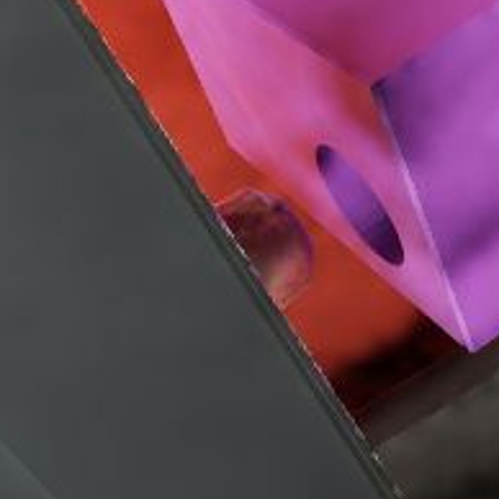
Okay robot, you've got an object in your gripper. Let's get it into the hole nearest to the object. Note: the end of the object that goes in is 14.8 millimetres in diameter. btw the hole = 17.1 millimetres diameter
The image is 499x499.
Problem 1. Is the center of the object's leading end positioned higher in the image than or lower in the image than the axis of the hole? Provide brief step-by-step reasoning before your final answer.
Leading end at (298, 222), hole at (358, 205)
Gap along the axis ≈ 7.7 mm
Pushed straight in, it lands at (351, 186)
Its miss has a component of 19.0 px toward the top of the picture
Scale that way ≈ 8.58 px/mm
Offset = 19.0 / 8.58 = 2.2 mm
=> Higher
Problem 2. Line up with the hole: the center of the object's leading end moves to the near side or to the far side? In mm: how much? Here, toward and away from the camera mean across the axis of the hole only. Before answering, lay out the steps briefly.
Leading end at (298, 222), hole at (358, 205)
Gap along the axis ≈ 7.7 mm
Pushed straight in, it lands at (351, 186)
Its miss has a component of 4.7 px to the near side
Scale that way ≈ 2.24 px/mm
Offset = 4.7 / 2.24 = 2.1 mm
=> Far side, 2.1 mm
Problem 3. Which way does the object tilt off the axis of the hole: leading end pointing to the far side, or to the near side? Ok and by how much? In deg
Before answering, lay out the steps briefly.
If it were straight, the object would be seen about 77° from end-on
It's seen about 79° from end-on
Its back end leans 79 - 77 = 2° to the far side, so its leading end points to the near side
=> Near side, 2 degrees
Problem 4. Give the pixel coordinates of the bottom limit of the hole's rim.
(400, 266)
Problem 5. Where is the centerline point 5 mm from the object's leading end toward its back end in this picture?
(263, 245)
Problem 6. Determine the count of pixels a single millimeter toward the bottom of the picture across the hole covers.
8.5
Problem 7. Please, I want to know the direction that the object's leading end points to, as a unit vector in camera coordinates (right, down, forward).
[0.84, -0.52, 0.16]
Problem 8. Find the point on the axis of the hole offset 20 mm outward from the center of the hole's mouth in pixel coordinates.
(220, 297)
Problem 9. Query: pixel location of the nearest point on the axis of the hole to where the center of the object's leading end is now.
(305, 240)
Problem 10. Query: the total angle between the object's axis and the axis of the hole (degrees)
1 degree
